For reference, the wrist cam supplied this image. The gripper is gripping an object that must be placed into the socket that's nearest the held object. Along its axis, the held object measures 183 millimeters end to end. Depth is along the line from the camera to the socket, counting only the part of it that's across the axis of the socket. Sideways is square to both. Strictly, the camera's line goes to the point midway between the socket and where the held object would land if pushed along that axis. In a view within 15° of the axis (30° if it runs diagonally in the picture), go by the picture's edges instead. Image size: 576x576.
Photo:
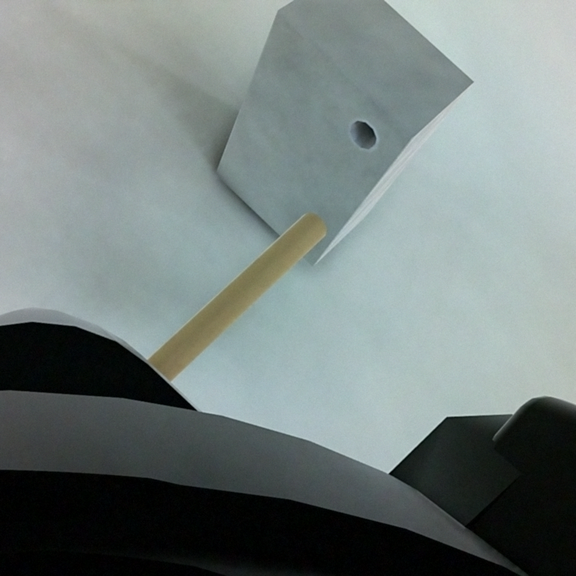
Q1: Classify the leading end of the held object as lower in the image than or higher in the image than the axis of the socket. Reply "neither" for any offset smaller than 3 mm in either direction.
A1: Lower

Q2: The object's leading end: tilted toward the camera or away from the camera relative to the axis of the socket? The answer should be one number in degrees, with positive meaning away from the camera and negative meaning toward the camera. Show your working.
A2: Leading end at [314, 225]
30 mm back along its center line: [228, 305]
If it were straight, that would be at [224, 306]
The difference has a component of 3.6 px toward the camera
At about 2.12 px/mm, that's 3.6 / 2.12 = 1.7 mm
Its back end leans asin(1.7 / 30) = 3° that way, so its leading end points away from the camera
Final answer: 3

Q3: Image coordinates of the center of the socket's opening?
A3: [363, 135]

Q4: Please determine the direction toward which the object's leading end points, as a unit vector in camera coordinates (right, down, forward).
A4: [0.60, -0.59, 0.55]

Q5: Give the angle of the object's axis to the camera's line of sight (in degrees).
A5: 51°

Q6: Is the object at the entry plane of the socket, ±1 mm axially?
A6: No

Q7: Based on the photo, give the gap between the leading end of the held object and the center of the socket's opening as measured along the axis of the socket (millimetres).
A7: 28.7 mm

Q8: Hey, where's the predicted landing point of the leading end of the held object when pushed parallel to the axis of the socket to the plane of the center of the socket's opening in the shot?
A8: [384, 161]

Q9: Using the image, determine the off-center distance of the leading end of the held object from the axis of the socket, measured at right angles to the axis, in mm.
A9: 8.3 mm
